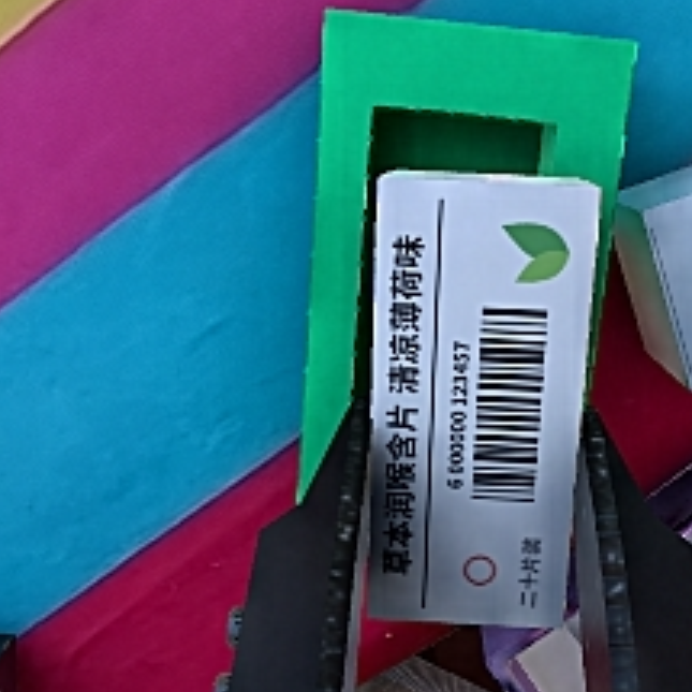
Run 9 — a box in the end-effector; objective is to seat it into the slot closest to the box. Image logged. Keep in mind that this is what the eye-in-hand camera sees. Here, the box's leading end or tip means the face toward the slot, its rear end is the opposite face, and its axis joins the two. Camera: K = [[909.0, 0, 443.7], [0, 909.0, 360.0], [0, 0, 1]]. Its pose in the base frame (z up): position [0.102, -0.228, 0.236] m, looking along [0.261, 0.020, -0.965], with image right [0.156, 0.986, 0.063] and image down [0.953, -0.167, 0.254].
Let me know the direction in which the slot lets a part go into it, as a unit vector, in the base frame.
[0.00, 0.00, -1.00]

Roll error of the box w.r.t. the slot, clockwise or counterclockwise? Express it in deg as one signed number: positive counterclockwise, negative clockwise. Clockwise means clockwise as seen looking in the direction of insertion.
3

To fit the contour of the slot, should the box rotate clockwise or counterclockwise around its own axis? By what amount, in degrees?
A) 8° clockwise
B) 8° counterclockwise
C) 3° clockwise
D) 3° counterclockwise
C

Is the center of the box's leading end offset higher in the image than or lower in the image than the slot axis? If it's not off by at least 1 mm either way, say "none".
Lower

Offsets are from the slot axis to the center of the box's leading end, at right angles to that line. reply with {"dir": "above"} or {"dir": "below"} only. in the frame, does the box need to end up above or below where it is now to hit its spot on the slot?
{"dir": "above"}

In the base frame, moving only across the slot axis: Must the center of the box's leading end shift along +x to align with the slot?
No

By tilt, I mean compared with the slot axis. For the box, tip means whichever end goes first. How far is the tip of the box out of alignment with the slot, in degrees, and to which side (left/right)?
5 degrees, right

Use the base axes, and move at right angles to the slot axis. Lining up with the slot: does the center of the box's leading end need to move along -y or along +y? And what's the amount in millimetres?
-y, 3.2 mm

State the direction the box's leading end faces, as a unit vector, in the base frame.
[0.03, 0.09, -1.00]
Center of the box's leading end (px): (475, 374)
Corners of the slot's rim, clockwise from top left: (370, 103), (558, 122), (513, 498), (343, 488)
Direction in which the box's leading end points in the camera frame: [0.03, -0.24, 0.97]

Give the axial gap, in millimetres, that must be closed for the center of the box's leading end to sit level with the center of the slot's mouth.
Can't tell exactly from nearly end-on: about 0 to 12 mm. A side view would help.
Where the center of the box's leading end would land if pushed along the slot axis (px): (471, 362)
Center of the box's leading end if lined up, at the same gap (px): (449, 323)
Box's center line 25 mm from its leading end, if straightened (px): (490, 417)
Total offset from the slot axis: 11.0 mm
